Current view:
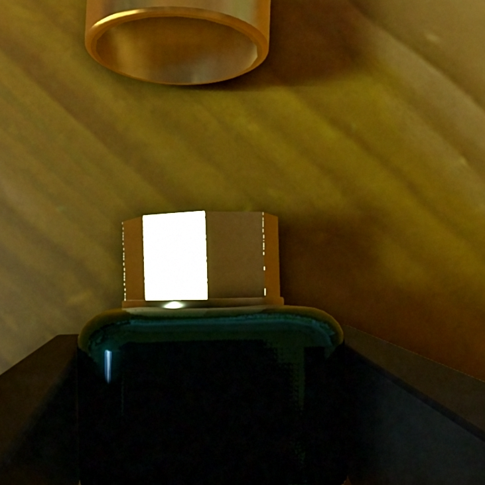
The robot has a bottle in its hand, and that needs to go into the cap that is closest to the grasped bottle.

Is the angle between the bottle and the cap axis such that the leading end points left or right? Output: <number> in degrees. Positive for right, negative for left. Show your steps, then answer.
Leading end at (200, 217)
30 mm back along its center line: (203, 399)
If it were straight, that would be at (192, 399)
The difference has a component of 11.7 px right
At about 6.11 px/mm, that's 11.7 / 6.11 = 1.9 mm
Its tail end leans asin(1.9 / 30) = 4° that way, so its leading end points left
Final answer: -4
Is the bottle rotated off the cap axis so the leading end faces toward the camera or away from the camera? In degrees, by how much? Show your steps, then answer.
Leading end at (200, 217)
30 mm back along its center line: (203, 399)
If it were straight, that would be at (192, 399)
The difference has a component of 0.9 px away from the camera
At about 0.72 px/mm, that's 0.9 / 0.72 = 1.2 mm
Its tail end leans asin(1.2 / 30) = 2° that way, so its leading end points toward the camera
Final answer: toward, 2 deg
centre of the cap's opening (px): (176, 53)
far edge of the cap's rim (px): (176, 83)
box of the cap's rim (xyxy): [95, 17, 256, 82]
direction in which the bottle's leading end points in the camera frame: [-0.02, -1.00, 0.01]
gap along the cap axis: 27.3 mm
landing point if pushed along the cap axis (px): (206, 55)
